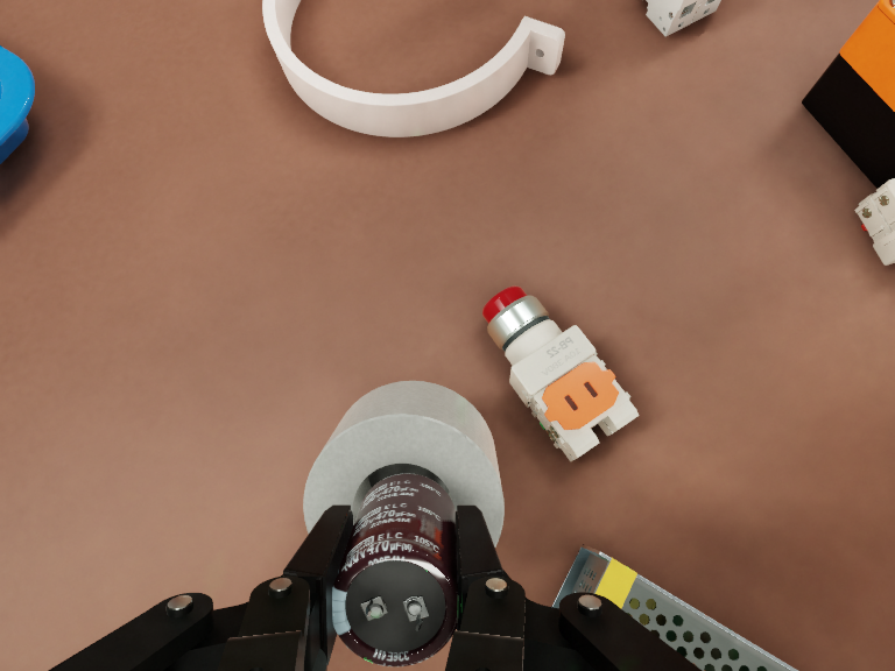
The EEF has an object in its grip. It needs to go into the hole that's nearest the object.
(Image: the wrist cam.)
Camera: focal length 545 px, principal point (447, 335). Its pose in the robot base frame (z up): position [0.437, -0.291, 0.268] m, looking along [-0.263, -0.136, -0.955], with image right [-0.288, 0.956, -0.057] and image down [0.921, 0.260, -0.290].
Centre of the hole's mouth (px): (403, 511)
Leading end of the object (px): (407, 518)
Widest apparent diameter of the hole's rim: 102 px
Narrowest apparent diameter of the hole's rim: 93 px
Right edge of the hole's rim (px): (453, 520)
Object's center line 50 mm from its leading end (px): (393, 618)
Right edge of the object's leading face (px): (455, 527)
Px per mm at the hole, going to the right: 3.0
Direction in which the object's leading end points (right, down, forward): [-0.01, -0.13, 0.99]
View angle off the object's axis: 26°
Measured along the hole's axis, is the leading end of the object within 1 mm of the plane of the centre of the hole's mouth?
No
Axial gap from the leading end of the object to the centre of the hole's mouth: 0.56 cm
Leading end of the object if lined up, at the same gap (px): (401, 519)
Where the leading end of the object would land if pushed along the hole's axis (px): (409, 510)
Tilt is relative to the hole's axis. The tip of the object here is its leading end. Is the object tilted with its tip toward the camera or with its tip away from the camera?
It's tilted 3° with its tip away from the camera.
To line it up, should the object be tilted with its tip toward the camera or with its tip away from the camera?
Tilt it 3° with its tip toward the camera.
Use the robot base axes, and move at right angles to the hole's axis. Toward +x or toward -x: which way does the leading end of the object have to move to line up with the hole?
+x
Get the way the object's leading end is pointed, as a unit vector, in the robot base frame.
[-0.38, -0.18, -0.91]
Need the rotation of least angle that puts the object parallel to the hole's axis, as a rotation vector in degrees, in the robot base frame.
[1, 3, -1]
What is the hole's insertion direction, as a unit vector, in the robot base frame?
[-0.43, -0.16, -0.89]
